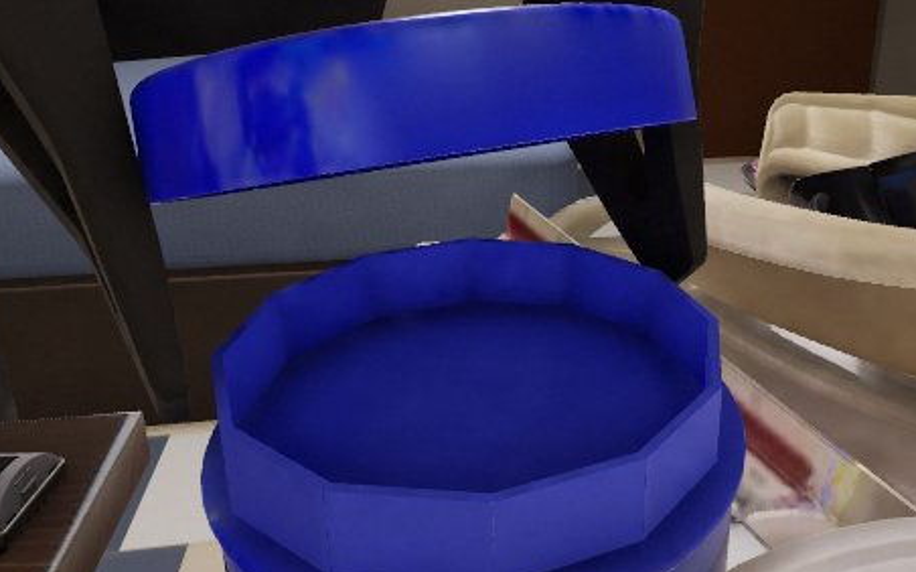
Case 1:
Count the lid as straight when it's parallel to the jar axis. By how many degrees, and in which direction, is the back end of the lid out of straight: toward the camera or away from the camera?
19°, away from the camera
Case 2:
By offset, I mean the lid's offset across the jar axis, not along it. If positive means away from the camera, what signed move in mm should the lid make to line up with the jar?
-13.3 mm
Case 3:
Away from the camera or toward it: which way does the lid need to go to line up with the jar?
toward
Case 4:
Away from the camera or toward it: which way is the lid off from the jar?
away
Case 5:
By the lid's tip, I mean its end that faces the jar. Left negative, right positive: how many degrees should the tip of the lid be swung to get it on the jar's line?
-7°
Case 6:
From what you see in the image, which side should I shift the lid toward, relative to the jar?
The right
